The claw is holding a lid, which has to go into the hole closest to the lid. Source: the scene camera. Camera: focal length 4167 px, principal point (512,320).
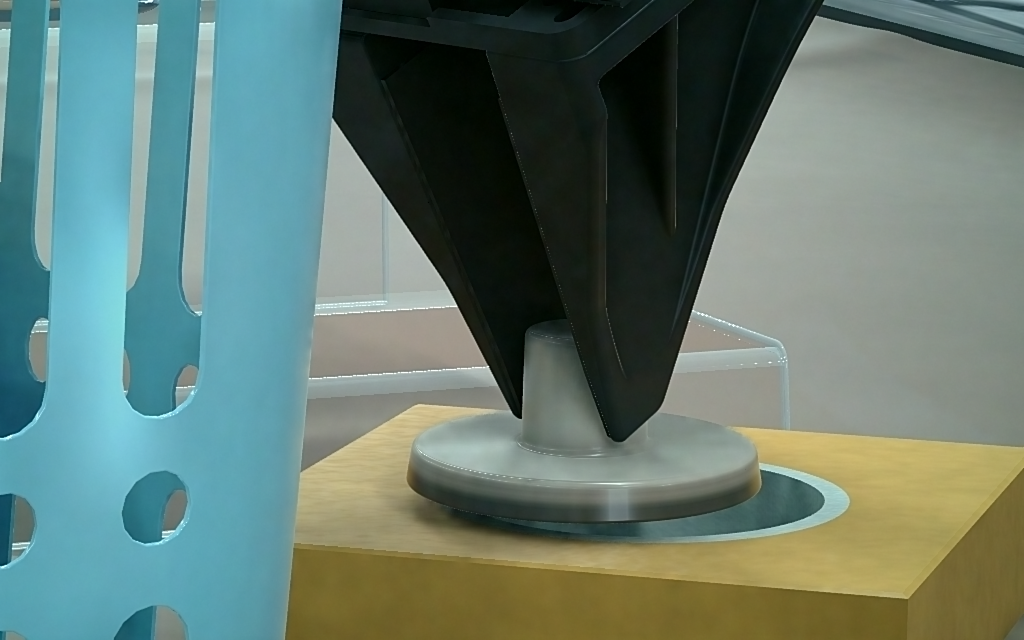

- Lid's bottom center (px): (583,481)
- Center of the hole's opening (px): (641,495)
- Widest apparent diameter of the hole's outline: 367 px
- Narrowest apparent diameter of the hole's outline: 79 px
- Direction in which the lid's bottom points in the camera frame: [-0.01, 0.98, 0.19]
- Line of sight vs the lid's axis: 77 deg
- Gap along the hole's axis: 4.4 mm
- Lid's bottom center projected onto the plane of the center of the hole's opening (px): (583,506)
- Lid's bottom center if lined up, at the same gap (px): (641,470)
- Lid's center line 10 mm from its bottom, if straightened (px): (584,424)
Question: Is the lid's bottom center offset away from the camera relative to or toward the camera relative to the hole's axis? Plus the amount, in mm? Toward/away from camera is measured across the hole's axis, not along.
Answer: 9.5 mm toward
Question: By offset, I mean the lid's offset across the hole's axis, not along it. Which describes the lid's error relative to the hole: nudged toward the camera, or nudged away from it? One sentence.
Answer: It's nudged toward the camera.
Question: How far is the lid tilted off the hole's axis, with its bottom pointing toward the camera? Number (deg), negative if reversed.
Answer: -1
